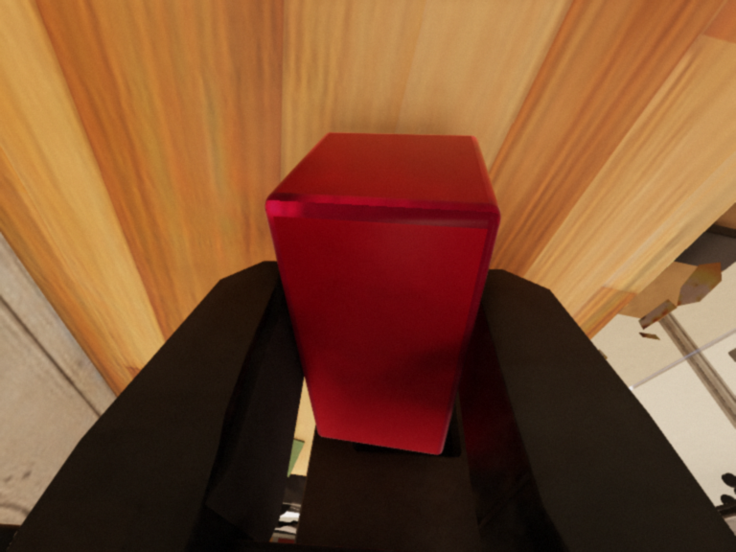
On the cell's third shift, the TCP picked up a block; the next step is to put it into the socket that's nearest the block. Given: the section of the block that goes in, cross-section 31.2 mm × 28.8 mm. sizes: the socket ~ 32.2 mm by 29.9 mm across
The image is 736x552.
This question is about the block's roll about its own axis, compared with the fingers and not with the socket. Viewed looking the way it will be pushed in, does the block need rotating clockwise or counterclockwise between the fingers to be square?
counterclockwise

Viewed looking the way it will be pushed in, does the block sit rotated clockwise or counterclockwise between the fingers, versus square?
clockwise

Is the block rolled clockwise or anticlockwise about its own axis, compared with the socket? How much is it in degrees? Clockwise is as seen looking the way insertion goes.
clockwise, 5°

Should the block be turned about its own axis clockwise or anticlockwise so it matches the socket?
anticlockwise

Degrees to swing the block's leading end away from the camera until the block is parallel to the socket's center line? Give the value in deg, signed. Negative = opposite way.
5

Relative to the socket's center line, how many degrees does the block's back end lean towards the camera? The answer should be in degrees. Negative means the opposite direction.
-5

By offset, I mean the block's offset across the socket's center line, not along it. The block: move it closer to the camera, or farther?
Farther

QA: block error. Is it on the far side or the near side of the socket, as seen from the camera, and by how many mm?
Near side, 6.1 mm

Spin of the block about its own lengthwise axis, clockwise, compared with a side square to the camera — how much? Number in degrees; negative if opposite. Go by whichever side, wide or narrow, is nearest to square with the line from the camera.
6

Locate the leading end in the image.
(386, 388)

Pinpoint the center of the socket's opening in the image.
(405, 398)

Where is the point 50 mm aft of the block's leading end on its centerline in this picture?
(389, 220)

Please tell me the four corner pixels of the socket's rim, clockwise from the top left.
(361, 351), (449, 355), (462, 457), (352, 450)

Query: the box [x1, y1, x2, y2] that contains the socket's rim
[352, 351, 462, 457]

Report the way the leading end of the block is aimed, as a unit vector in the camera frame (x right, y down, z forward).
[0.02, 0.78, 0.62]

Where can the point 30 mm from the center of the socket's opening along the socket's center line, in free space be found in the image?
(411, 340)

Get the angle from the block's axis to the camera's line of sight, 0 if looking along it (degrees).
33°

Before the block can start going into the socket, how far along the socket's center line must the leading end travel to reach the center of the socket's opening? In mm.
16.1 mm

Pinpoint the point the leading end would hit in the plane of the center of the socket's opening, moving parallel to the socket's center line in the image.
(385, 415)

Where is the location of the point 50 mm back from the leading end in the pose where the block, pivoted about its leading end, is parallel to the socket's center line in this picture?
(388, 234)

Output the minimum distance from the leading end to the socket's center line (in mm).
8.3 mm
